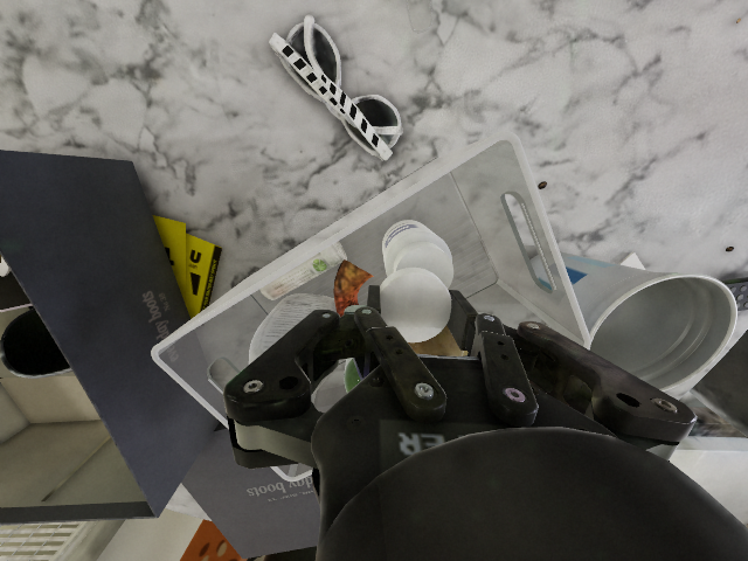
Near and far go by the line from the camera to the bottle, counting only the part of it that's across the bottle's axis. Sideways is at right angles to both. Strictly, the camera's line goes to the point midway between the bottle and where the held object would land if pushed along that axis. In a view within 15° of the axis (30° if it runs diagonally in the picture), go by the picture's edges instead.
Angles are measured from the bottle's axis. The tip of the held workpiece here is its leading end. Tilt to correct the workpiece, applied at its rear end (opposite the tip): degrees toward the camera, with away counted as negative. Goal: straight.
-4°
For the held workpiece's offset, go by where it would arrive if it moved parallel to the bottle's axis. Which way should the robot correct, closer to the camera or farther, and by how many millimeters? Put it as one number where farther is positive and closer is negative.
-7.5 mm
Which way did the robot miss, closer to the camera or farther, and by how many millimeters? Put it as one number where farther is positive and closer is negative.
+7.5 mm
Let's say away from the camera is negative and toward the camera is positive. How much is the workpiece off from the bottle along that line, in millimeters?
-7.5 mm
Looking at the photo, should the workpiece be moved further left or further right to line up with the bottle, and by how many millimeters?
Further right, 15.4 mm
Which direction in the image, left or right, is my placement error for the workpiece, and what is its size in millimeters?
Left, 15.4 mm
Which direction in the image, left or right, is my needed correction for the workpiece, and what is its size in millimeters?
Right, 15.4 mm
